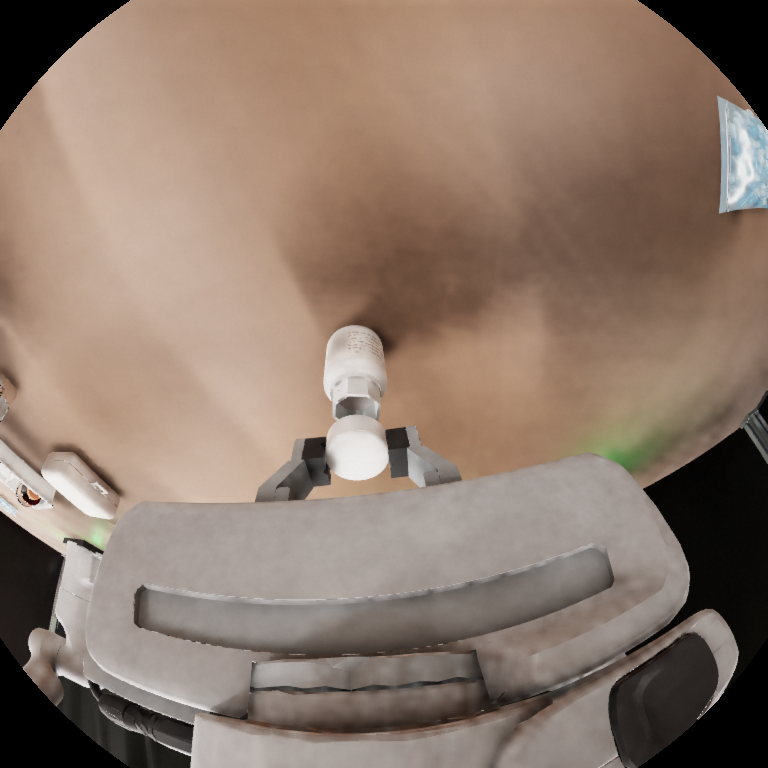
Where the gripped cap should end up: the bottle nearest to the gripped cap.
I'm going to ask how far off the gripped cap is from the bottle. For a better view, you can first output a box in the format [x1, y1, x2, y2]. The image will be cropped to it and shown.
[310, 360, 430, 480]
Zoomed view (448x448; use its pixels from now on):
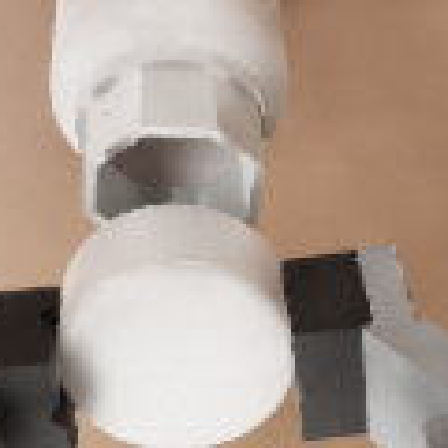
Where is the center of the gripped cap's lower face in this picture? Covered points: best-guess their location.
(175,298)
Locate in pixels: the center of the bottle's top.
(173,192)
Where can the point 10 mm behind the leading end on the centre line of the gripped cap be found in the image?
(176,345)
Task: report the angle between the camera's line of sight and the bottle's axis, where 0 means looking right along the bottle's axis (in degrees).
47
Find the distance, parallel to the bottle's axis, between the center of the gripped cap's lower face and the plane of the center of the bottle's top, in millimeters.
6.5 mm
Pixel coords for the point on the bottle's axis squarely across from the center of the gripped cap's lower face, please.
(174,231)
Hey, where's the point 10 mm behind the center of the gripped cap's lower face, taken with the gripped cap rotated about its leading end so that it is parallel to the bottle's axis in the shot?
(177,359)
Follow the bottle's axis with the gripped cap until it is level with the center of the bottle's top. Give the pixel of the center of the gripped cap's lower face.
(174,260)
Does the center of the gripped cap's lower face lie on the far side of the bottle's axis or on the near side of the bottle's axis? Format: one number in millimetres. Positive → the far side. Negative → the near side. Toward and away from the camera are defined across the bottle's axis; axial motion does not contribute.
13.3
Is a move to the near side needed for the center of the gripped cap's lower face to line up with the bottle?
Yes
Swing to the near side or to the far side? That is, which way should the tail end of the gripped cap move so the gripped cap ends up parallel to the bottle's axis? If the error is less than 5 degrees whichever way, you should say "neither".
Far side
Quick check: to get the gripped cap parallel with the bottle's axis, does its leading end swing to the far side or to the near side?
Near side
